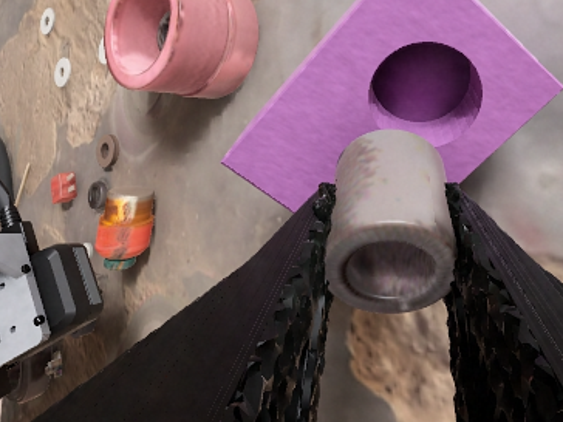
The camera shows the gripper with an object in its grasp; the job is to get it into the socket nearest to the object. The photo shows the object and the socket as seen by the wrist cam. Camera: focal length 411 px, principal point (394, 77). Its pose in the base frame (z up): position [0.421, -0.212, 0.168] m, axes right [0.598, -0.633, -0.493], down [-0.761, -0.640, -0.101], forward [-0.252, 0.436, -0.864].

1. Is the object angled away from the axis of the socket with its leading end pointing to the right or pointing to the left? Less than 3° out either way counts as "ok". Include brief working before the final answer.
Leading end at (390, 171)
20 mm back along its center line: (390, 234)
If it were straight, that would be at (390, 222)
The difference has a component of 1.9 px to the left
At about 4.69 px/mm, that's 1.9 / 4.69 = 0.4 mm
Its rear end leans asin(0.4 / 20) = 1° that way, so its leading end points to the right
Final answer: ok
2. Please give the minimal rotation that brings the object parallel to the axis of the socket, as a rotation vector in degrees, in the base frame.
[-6, 6, 5]
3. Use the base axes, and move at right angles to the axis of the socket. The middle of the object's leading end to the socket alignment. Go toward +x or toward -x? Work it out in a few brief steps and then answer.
Move to the right ≈ 11.6 mm, along [0.68, -0.57, -0.46]
Move further from the camera ≈ -13.5 mm, along [-0.73, -0.53, -0.43]
x: 11.6 × 0.68 + -13.5 × -0.73 = 17.7 mm
Final answer: +x
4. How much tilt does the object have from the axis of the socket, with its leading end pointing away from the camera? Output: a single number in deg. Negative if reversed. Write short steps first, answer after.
If it were straight, the object would be seen about 32° from end-on
It's seen about 41° from end-on
Its rear end leans 41 - 32 = 9° further from the camera, so its leading end points nearer to the camera
Final answer: -9
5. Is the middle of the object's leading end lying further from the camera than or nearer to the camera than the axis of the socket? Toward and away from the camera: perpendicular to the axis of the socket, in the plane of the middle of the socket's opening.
Further
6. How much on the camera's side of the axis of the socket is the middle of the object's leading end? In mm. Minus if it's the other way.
-13.5
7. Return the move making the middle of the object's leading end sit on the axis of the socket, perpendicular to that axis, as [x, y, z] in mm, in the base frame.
[17.8, 0.5, 0.4]
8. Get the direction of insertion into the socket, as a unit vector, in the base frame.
[0.00, 0.63, -0.78]
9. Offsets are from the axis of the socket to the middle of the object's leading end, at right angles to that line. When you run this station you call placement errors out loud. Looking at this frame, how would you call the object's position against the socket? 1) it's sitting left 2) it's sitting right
1
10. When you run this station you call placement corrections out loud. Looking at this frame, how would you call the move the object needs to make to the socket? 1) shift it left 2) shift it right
2
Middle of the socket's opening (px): (425, 97)
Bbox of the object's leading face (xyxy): [336, 127, 443, 210]
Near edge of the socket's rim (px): (420, 41)
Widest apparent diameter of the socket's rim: 115 px
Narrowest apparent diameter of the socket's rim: 105 px
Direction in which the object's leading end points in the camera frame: [-0.01, -0.48, 0.88]
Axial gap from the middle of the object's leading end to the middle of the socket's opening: 14.7 mm
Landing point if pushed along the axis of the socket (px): (389, 144)
